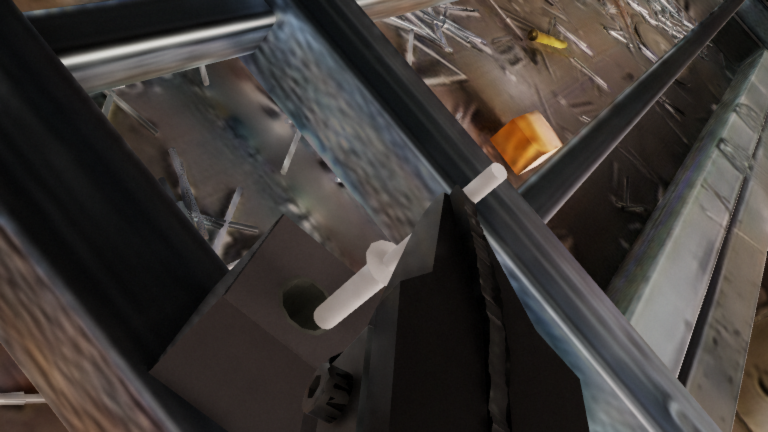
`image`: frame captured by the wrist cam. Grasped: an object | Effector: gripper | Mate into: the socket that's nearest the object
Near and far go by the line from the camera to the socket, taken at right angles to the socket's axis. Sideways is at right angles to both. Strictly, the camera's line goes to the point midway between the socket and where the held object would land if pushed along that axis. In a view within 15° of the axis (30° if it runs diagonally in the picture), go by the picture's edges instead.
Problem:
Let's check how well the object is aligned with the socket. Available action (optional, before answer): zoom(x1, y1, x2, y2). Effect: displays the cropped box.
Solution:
zoom(250, 210, 470, 430)
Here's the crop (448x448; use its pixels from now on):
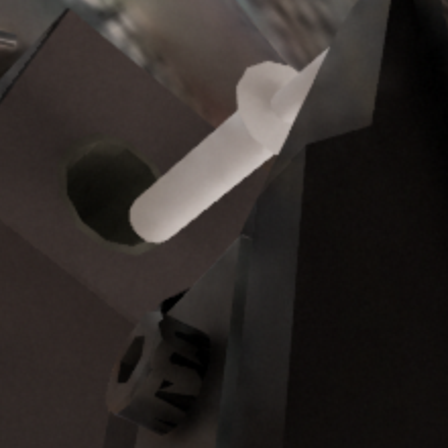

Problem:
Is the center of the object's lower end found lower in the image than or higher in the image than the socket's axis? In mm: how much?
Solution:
4.1 mm lower

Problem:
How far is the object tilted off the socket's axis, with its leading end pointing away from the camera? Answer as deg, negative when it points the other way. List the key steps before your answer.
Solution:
Leading end at [152, 219]
20 mm back along its center line: [257, 129]
If it were straight, that would be at [275, 116]
The difference has a component of 20.8 px nearer to the camera
At about 7.53 px/mm, that's 20.8 / 7.53 = 2.8 mm
Its tail end leans asin(2.8 / 20) = 8° that way, so its leading end points further from the camera
So: 8

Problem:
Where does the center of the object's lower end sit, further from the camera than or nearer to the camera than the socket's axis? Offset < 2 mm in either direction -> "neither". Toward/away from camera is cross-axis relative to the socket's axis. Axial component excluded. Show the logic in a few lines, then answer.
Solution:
Leading end at [152, 219], socket at [116, 192]
Gap along the axis ≈ 0.9 mm
Pushed straight in, it lands at [147, 223]
Its miss has a component of 3.7 px further from the camera
Scale that way ≈ 7.69 px/mm
Offset = 3.7 / 7.69 = 0.5 mm
So: neither
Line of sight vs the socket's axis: 43°
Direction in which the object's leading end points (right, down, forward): [-0.51, 0.48, 0.71]
